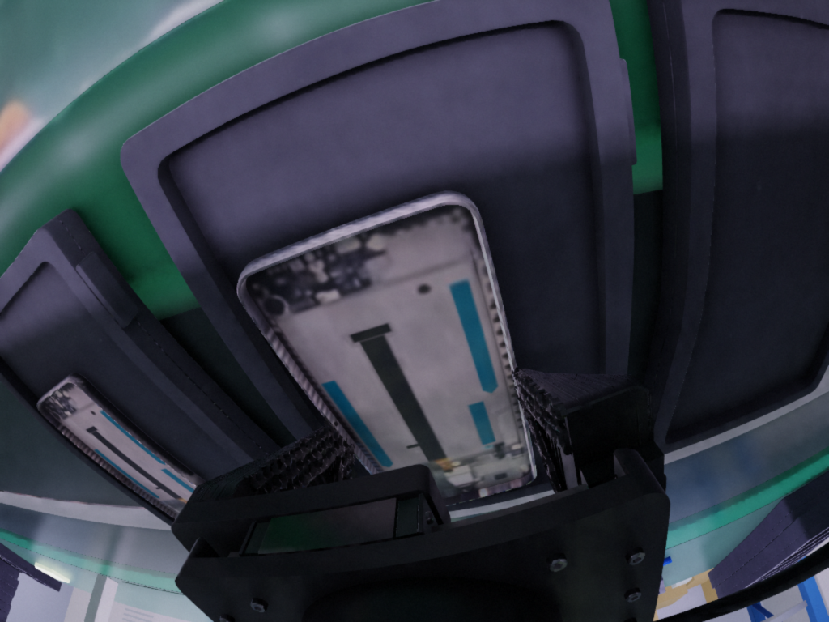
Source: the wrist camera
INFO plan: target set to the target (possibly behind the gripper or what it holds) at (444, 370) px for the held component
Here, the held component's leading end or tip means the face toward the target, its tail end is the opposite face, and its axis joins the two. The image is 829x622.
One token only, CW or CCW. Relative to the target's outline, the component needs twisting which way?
CW

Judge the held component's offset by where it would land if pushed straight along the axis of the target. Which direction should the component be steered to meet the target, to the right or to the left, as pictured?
It should be steered to the right.

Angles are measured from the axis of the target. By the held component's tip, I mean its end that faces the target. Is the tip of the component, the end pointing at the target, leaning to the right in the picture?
No

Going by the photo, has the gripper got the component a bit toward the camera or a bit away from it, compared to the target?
A bit away from the camera, 11.1 mm.

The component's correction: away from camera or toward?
Toward the camera.
